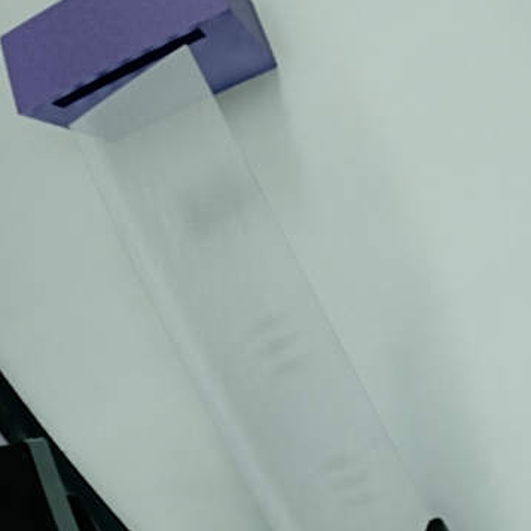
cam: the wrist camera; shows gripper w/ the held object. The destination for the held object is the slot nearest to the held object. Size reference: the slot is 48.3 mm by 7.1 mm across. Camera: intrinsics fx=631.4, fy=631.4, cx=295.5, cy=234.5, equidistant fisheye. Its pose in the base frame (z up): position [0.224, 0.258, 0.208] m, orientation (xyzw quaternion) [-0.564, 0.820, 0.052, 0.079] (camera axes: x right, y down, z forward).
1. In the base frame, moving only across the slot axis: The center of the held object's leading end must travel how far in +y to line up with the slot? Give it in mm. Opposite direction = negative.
-3.7
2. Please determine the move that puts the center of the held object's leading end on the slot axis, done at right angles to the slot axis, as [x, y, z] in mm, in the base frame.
[0.0, -3.7, 5.1]
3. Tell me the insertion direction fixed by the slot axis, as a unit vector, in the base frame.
[1.00, 0.00, 0.00]
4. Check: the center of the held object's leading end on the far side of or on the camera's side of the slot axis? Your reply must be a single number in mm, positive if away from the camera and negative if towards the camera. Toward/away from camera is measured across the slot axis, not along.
+6.0
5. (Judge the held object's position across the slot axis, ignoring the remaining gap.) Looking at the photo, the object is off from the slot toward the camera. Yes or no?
No
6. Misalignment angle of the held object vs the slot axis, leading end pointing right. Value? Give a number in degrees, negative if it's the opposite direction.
-7
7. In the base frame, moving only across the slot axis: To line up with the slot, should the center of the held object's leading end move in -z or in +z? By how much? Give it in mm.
+z, 5.1 mm
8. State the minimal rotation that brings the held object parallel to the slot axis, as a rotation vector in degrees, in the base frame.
[0, 1, -7]
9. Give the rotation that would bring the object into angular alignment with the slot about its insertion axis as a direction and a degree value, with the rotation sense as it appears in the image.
clockwise 4 deg
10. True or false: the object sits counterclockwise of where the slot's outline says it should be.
True.
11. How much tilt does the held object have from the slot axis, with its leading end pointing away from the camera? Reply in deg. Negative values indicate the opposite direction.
+1
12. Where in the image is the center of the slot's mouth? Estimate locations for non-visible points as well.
(126, 69)
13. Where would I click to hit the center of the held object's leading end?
(125, 86)
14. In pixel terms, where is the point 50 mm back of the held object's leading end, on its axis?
(200, 241)
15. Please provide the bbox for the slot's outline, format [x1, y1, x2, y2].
[50, 28, 207, 108]
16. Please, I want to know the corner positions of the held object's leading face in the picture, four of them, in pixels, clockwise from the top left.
(68, 125), (184, 44), (187, 46), (72, 126)
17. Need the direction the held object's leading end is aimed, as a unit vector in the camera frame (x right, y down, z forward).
[-0.46, -0.89, 0.07]
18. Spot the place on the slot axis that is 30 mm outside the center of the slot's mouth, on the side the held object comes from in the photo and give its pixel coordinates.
(158, 167)
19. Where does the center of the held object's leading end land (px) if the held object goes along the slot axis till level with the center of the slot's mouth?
(123, 79)
